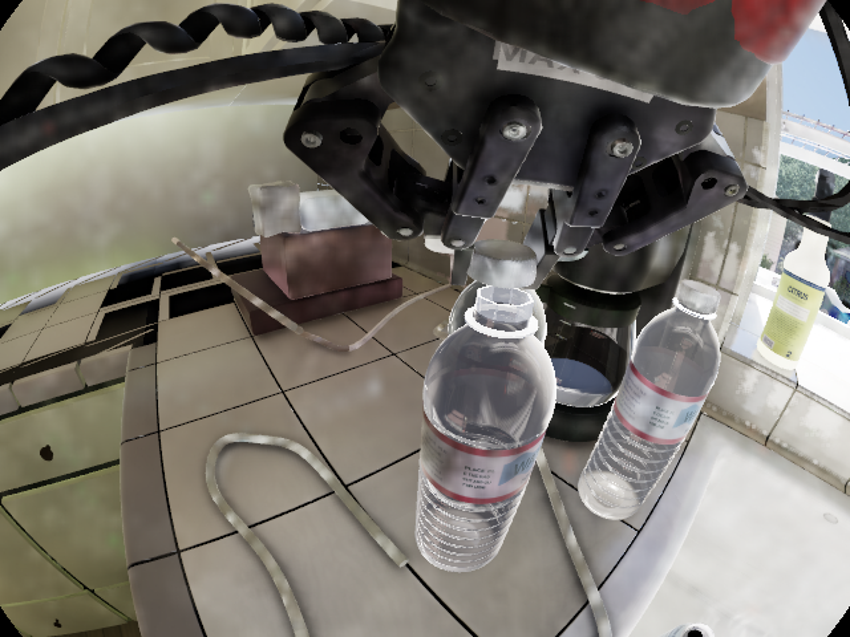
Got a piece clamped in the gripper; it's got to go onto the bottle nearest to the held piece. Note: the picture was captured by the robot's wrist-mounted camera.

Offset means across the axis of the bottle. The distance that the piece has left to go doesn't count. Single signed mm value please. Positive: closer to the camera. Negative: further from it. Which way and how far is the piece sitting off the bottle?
-8.2

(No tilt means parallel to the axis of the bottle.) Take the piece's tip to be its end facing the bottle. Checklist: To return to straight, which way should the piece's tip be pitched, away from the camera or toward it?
The tip should be pitched 4° toward the camera.

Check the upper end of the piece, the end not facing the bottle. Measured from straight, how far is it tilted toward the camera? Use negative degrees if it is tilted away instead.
4°

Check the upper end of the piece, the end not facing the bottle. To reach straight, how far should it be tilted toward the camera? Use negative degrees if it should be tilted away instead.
-4°

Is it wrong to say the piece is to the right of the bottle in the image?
Yes

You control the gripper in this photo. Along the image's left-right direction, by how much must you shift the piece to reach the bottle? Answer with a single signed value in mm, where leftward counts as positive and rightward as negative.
-3.1 mm
